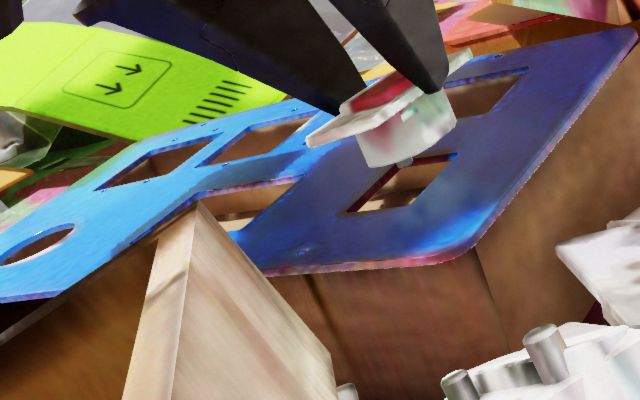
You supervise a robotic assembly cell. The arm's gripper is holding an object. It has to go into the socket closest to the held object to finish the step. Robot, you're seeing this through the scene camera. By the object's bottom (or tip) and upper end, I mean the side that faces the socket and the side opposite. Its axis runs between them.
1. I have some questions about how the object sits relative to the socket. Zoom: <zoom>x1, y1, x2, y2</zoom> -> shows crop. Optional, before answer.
<zoom>260, 0, 540, 280</zoom>
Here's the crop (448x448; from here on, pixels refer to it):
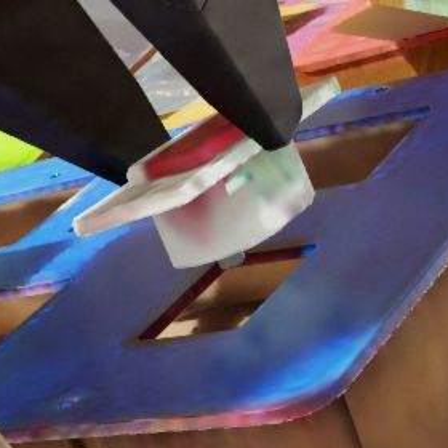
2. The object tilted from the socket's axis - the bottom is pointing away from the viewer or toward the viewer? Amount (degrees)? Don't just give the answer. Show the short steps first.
If it were straight, the object would be seen about 73° from end-on
It's seen about 79° from end-on
Its upper end leans 79 - 73 = 6° away from the viewer, so its bottom points toward the viewer
Answer: 6° toward
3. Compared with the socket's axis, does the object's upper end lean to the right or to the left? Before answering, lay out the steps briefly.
Bottom at [253, 248]
20 mm back along its center line: [206, 139]
If it were straight, that would be at [214, 138]
The difference has a component of 8.5 px to the left
At about 6.11 px/mm, that's 8.5 / 6.11 = 1.4 mm
Its upper end leans asin(1.4 / 20) = 4° that way, so its bottom points to the right
Answer: Left
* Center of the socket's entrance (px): [230, 291]
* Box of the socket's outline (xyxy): [135, 243, 321, 341]
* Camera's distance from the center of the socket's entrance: 28.8 cm
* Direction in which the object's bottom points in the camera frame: [0.41, 0.89, 0.19]
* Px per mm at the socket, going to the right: 6.0
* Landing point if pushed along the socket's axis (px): [264, 278]
